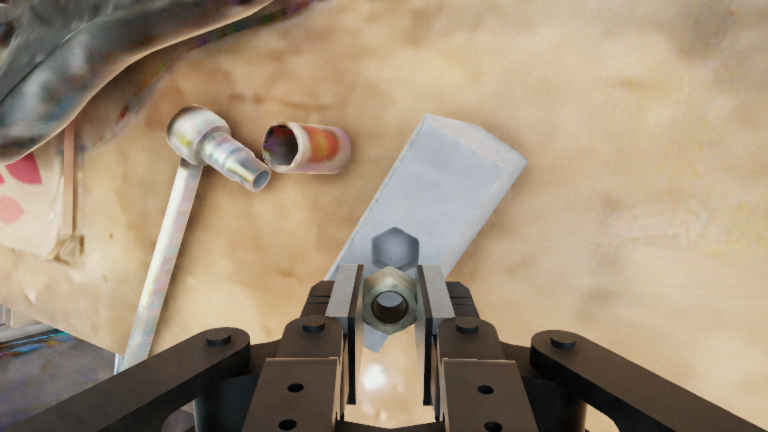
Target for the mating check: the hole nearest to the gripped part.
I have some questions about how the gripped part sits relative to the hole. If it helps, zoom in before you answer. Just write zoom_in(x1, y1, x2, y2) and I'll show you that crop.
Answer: zoom_in(320, 200, 450, 330)
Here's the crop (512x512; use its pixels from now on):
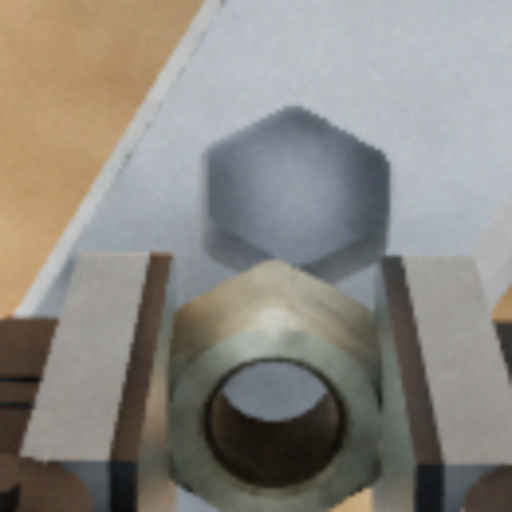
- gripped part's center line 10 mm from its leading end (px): (274, 421)
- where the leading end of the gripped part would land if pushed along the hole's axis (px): (293, 222)
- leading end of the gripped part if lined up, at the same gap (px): (273, 343)
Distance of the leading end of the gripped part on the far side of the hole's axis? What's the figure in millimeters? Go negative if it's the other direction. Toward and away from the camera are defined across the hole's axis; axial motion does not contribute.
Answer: 2
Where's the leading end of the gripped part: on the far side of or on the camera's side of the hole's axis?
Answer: far side
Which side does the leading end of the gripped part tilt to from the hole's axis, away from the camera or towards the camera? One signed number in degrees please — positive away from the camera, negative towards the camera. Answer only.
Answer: 5.6
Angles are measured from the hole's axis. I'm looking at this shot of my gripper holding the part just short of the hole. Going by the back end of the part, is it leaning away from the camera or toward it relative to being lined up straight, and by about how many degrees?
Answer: Toward the camera, 5.6°
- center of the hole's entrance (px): (293, 205)
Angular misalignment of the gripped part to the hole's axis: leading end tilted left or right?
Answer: left
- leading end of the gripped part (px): (273, 363)
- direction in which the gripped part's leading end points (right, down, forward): [0.01, -0.27, 0.96]
